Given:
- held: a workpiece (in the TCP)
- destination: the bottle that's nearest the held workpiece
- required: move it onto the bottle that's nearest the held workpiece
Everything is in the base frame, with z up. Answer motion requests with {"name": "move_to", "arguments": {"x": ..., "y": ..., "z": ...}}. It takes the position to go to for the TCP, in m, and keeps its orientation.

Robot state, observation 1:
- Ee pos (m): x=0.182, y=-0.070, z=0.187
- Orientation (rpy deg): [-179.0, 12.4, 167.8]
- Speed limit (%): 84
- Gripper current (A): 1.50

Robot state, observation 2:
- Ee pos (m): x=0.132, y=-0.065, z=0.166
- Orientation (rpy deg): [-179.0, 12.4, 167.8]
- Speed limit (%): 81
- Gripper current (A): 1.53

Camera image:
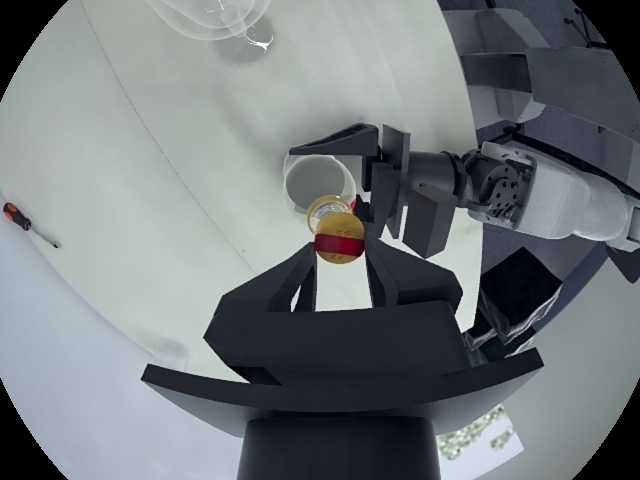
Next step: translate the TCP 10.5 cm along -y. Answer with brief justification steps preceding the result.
Now at x=0.132, y=-0.065, z=0.166
Move by x=0.000, y=-0.105, z=0.000
x: 0.132 + 0.000 = 0.132
y: -0.065 - 0.105 = -0.170
z: 0.166 + 0.000 = 0.166
Final answer: {"name": "move_to", "arguments": {"x": 0.132, "y": -0.170, "z": 0.166}}
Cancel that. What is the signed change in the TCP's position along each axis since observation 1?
x=-0.050, y=0.005, z=-0.021
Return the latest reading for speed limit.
81%
